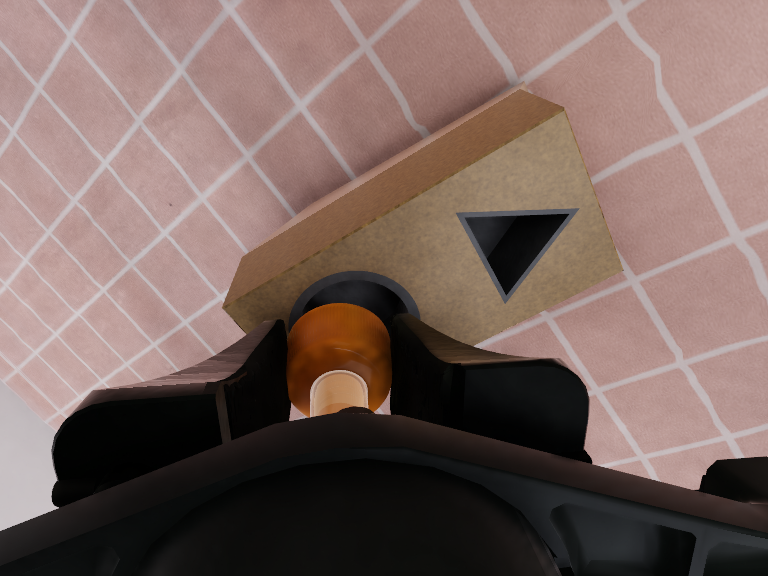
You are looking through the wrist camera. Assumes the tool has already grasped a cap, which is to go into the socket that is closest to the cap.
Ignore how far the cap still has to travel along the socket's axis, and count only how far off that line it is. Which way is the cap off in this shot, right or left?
It's off to the left.
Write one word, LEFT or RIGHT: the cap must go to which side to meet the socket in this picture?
RIGHT
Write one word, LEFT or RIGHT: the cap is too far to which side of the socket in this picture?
LEFT
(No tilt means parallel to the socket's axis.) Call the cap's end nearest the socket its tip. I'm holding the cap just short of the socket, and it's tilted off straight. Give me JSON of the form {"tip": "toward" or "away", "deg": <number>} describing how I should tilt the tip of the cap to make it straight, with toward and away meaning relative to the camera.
{"tip": "toward", "deg": 2.5}
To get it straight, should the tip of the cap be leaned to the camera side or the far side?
Lean it 2.5° to the camera side.
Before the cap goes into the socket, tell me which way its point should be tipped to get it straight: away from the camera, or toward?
Toward
